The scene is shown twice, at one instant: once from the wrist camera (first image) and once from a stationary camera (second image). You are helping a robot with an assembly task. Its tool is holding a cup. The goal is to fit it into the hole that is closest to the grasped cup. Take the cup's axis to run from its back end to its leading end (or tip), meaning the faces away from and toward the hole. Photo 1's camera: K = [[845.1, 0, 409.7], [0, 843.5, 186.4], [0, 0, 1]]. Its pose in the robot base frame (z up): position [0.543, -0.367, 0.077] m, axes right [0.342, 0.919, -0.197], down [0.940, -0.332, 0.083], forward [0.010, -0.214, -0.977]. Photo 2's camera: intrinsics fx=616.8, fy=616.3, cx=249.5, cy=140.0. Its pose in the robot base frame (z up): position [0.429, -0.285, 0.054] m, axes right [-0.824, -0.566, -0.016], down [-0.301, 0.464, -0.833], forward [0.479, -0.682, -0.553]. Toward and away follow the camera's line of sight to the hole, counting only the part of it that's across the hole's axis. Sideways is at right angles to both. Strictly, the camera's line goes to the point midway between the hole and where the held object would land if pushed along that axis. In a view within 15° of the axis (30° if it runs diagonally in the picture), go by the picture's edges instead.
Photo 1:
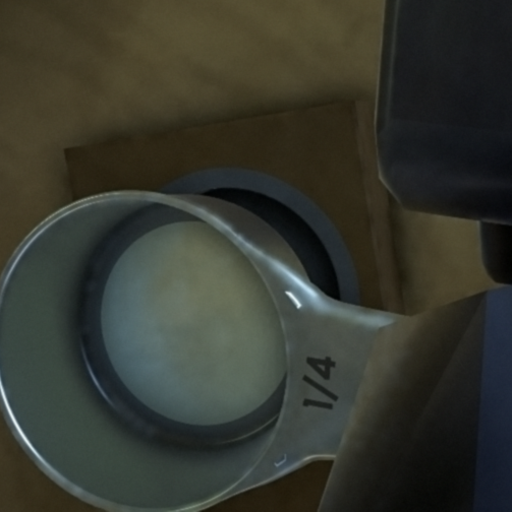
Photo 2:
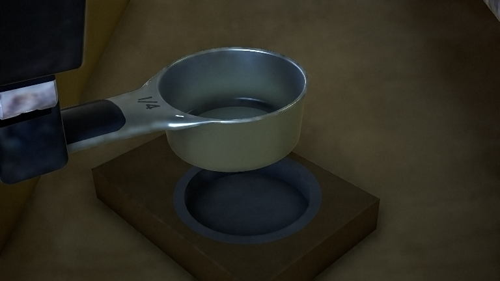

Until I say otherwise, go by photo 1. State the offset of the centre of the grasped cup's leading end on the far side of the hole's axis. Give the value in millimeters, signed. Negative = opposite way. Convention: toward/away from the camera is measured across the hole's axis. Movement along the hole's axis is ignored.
-9
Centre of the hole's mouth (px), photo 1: [230, 300]
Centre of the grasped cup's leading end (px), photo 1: [197, 323]
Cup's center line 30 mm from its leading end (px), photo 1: [121, 364]
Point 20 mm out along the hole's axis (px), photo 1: [195, 319]
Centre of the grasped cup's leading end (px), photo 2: [233, 135]
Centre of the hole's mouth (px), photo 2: [247, 192]
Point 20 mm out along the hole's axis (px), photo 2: [246, 156]
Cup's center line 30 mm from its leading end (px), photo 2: [231, 69]
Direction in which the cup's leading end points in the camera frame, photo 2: [0.02, 0.83, 0.56]
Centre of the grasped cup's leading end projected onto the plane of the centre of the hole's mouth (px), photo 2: [236, 203]
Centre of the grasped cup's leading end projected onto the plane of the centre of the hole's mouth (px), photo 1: [262, 288]
